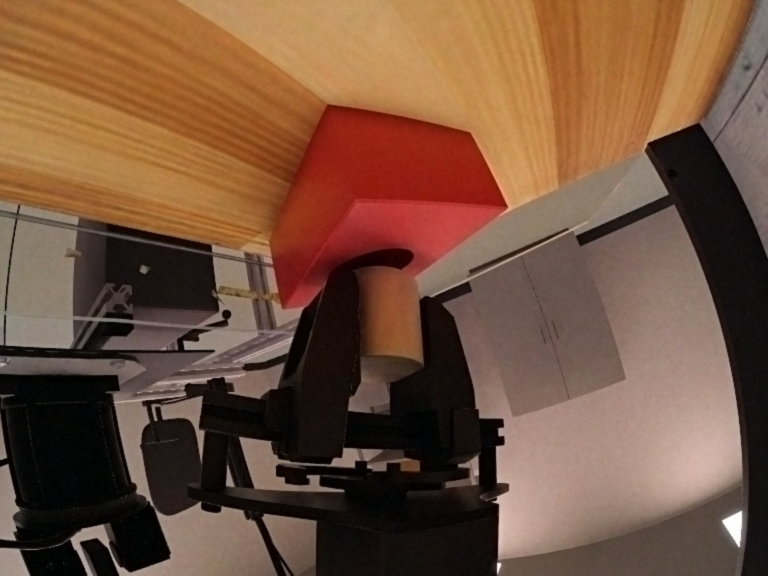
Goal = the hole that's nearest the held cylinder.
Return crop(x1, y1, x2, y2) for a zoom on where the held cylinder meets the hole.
crop(290, 190, 510, 410)
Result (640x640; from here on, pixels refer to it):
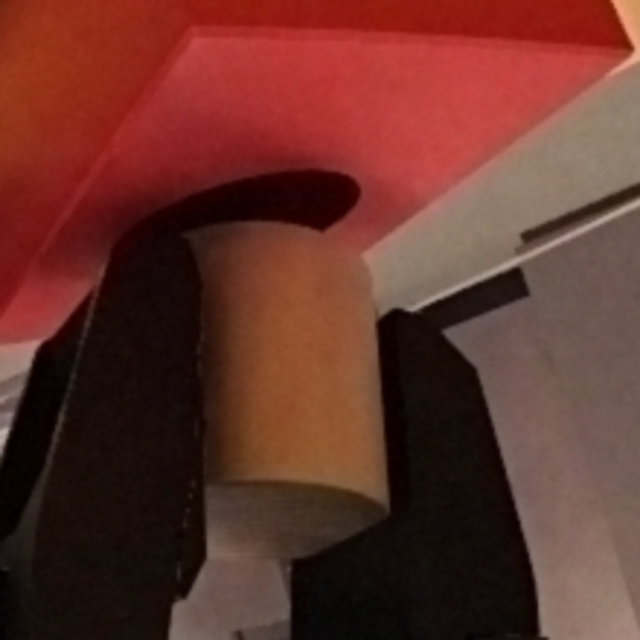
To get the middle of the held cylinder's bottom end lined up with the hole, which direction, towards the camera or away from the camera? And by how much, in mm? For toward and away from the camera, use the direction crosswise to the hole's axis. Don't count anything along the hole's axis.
Towards, 2.2 mm
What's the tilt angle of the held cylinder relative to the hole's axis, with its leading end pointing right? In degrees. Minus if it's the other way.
14
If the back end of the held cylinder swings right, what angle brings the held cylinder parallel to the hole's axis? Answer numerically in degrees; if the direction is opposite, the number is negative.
14
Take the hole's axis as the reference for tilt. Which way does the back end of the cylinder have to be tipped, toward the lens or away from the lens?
Away from the lens
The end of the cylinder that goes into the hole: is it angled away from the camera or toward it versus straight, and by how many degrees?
Away from the camera, 17°
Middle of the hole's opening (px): x=236, y=229
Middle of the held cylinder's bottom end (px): x=252, y=286
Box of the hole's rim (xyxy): [109, 170, 360, 278]
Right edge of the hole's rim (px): x=360, y=192
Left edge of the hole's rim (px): x=112, y=266
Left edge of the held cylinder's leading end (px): x=137, y=296
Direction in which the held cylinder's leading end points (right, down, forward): [-0.02, -0.85, 0.52]
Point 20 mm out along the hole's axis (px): x=284, y=390
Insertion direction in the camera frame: [-0.28, -0.93, 0.25]
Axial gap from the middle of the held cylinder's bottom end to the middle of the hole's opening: 6.7 mm
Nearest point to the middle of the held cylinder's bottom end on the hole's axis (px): x=251, y=281
